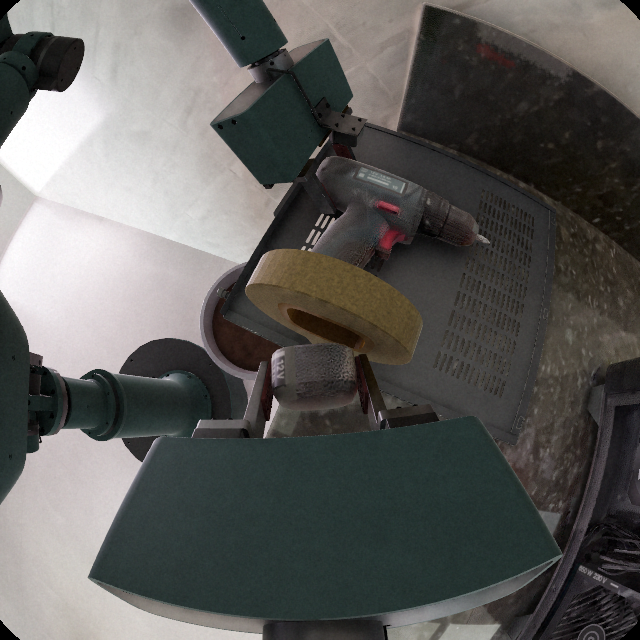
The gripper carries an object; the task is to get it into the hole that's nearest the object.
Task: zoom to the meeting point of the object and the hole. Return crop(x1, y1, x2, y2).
crop(220, 280, 390, 450)
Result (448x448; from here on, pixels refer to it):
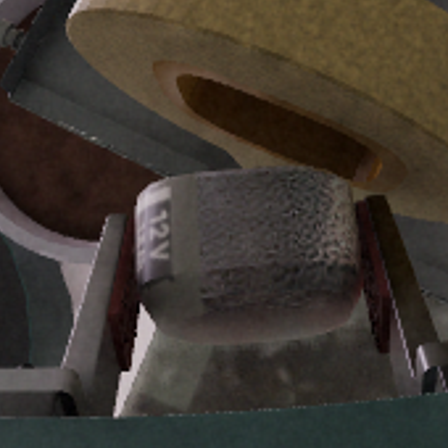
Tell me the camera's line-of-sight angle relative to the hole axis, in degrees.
78
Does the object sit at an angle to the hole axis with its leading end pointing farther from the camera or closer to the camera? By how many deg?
19° farther
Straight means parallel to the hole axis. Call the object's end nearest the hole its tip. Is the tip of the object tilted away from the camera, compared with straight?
Yes
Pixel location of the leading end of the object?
(245, 208)
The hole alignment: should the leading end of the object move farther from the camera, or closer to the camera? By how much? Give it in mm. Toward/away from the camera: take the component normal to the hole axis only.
Can't tell exactly from this view: probably between 2 mm closer and 12 mm farther. A closer look or another angle would help.
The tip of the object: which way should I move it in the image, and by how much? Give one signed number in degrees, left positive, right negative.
-25°
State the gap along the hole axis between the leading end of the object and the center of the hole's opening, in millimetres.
21
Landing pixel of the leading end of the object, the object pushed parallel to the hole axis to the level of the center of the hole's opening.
(278, 132)
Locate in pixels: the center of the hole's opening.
(277, 132)
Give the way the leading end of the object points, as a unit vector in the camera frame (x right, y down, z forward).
[-0.07, -0.86, 0.50]
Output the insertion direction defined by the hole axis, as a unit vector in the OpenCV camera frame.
[0.39, -0.89, 0.23]
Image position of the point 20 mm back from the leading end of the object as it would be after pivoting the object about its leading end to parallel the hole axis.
(213, 281)
